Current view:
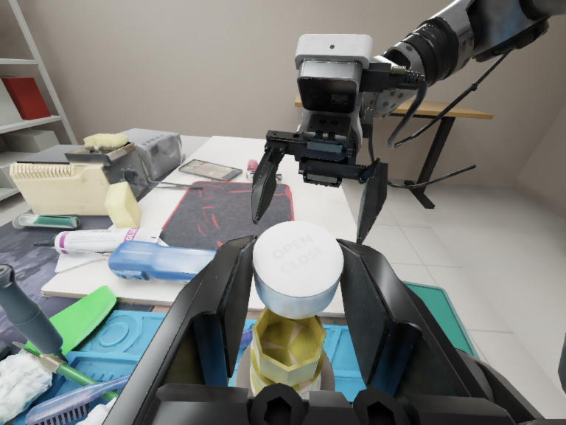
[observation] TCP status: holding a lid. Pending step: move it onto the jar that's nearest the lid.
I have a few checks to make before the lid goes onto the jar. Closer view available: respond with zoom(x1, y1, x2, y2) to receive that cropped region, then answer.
zoom(170, 185, 410, 425)
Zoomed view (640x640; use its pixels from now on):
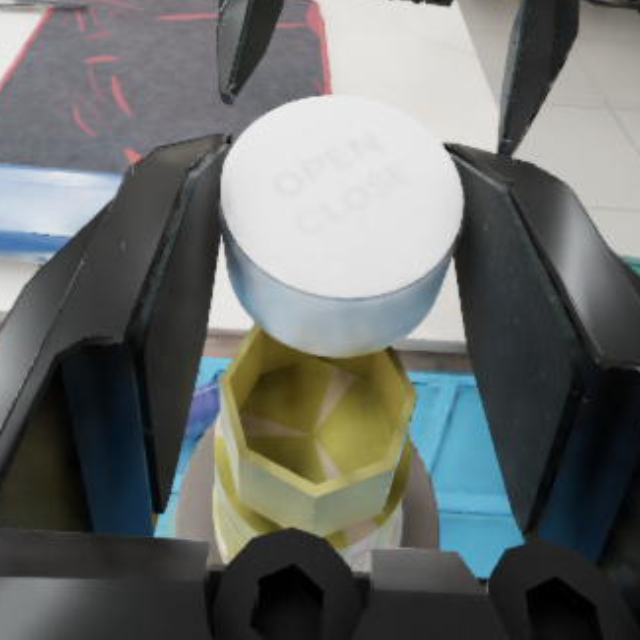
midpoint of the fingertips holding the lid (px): x=336, y=150
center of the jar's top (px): x=318, y=386
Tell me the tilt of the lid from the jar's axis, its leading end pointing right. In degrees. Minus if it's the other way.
0
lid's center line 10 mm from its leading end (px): x=338, y=210
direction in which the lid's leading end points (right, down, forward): [-0.02, 0.72, 0.70]
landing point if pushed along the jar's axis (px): x=327, y=310
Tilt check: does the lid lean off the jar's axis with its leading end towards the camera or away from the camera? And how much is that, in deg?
12 degrees away
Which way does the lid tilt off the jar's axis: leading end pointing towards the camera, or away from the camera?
away
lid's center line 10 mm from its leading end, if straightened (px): x=339, y=200
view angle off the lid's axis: 30 degrees
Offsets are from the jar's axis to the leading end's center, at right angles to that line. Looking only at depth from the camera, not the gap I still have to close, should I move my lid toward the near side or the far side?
Toward the near side.
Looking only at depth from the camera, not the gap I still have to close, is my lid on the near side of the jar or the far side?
It's on the far side.
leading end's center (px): x=334, y=246
